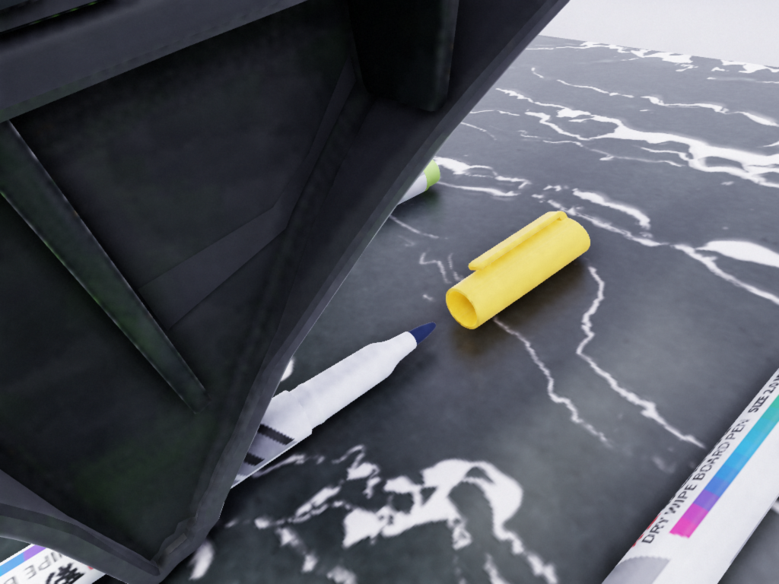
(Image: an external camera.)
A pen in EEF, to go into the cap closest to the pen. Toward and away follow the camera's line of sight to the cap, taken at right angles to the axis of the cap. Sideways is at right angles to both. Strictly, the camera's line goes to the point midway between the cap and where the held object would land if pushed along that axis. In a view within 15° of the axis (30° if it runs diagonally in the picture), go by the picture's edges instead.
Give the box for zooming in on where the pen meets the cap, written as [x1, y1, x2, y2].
[320, 270, 530, 480]
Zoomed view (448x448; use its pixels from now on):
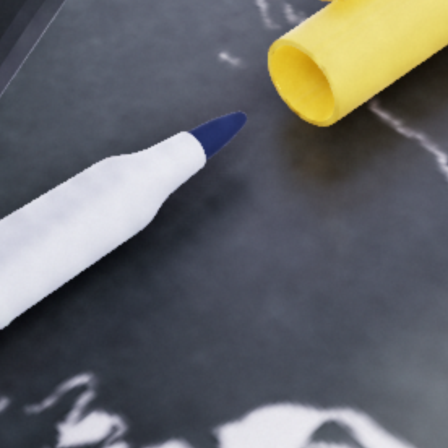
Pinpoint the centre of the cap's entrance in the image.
(302,83)
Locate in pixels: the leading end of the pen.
(245,115)
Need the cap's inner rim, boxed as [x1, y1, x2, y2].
[271, 45, 334, 121]
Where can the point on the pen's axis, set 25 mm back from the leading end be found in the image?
(57,236)
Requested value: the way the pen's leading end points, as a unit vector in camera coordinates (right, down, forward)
[0.77, -0.44, 0.47]
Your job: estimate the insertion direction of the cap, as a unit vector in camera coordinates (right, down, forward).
[0.76, -0.47, 0.44]
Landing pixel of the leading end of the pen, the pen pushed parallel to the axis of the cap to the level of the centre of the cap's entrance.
(290,84)
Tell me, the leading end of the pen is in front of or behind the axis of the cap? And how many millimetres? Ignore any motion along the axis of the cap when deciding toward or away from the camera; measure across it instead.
behind, 2.1 mm
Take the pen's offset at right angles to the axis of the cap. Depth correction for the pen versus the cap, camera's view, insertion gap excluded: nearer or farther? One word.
nearer
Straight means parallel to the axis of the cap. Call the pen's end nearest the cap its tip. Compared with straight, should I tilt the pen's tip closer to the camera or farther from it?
Closer to the camera.
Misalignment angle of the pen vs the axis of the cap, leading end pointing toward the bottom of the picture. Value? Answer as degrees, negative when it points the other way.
1
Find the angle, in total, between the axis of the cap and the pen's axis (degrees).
3 deg
